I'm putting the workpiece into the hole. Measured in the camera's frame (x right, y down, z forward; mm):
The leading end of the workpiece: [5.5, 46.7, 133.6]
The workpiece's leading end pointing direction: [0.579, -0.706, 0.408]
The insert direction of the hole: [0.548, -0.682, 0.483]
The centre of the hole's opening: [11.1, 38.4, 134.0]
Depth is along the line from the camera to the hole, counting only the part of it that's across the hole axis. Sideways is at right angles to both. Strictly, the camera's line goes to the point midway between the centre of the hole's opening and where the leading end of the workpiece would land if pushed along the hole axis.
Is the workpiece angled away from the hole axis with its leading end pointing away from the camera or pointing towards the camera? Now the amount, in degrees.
5 degrees towards
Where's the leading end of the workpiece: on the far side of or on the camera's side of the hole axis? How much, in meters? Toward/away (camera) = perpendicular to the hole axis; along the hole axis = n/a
0.005 m to the far side
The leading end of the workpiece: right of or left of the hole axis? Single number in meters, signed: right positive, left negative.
0.000
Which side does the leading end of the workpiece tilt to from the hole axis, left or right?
Right
